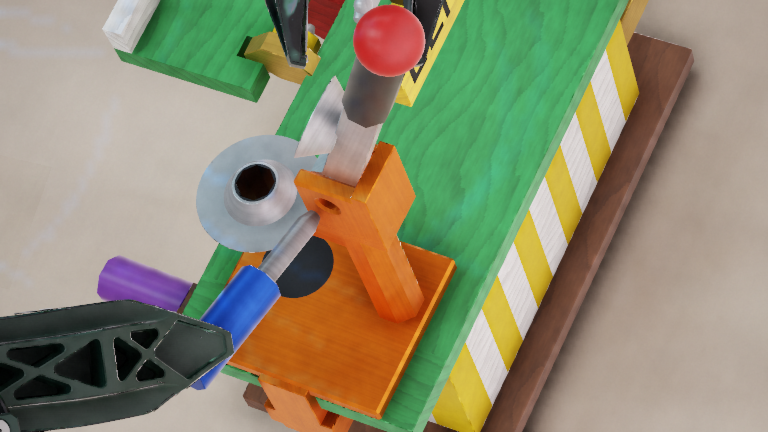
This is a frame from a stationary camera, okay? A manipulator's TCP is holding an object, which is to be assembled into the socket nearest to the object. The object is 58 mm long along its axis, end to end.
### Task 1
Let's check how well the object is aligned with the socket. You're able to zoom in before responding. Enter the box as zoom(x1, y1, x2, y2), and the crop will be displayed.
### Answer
zoom(230, 190, 370, 330)
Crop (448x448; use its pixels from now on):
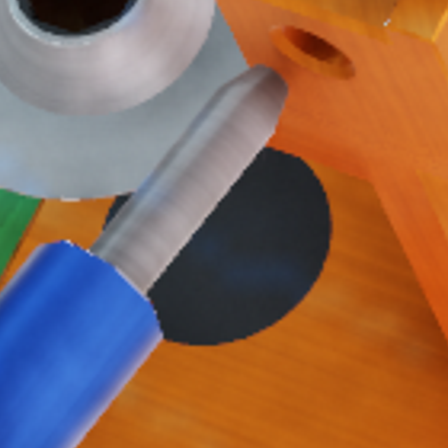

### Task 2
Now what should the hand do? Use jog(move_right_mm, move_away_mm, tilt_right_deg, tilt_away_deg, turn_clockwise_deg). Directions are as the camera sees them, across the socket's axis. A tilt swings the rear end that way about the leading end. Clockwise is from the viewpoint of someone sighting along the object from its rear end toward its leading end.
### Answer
jog(2.0, -7.7, 11, 3, 0)
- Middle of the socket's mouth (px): [312, 51]
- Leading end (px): [273, 76]
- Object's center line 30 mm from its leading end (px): [62, 338]
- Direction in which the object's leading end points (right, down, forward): [0.57, -0.73, 0.38]

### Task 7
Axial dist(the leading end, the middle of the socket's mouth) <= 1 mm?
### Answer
Yes
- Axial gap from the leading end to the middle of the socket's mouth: 1 mm
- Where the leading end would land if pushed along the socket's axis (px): [277, 67]
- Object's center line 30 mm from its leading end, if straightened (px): [119, 381]
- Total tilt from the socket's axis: 11.6°
